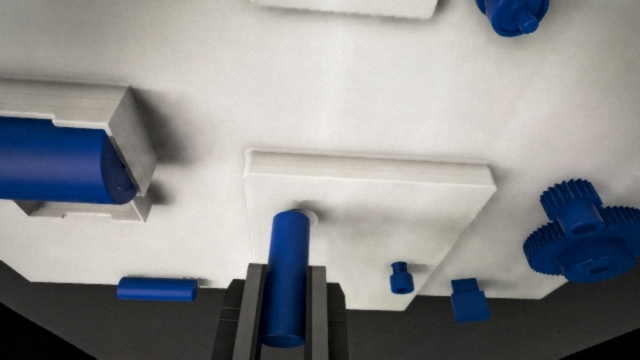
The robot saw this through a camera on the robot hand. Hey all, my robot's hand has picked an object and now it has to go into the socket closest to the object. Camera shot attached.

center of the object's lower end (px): (291, 220)
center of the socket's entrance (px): (299, 219)
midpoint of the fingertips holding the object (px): (285, 292)
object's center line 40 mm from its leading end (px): (284, 314)
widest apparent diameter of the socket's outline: 36 px
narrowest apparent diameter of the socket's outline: 20 px
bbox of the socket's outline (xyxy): [281, 208, 317, 228]
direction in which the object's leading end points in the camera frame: [0.02, -0.78, 0.63]
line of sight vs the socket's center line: 57°
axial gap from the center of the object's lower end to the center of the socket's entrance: 7.6 mm
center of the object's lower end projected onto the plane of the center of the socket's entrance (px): (292, 206)
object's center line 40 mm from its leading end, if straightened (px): (285, 315)
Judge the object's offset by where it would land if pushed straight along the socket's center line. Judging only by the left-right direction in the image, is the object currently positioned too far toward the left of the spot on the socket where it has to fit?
Yes
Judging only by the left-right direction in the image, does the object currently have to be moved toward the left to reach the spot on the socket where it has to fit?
No
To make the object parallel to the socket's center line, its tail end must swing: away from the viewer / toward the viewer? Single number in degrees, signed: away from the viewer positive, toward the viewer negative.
0
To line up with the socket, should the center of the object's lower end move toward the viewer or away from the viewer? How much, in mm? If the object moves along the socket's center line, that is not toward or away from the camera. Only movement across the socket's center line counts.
away, 10.4 mm
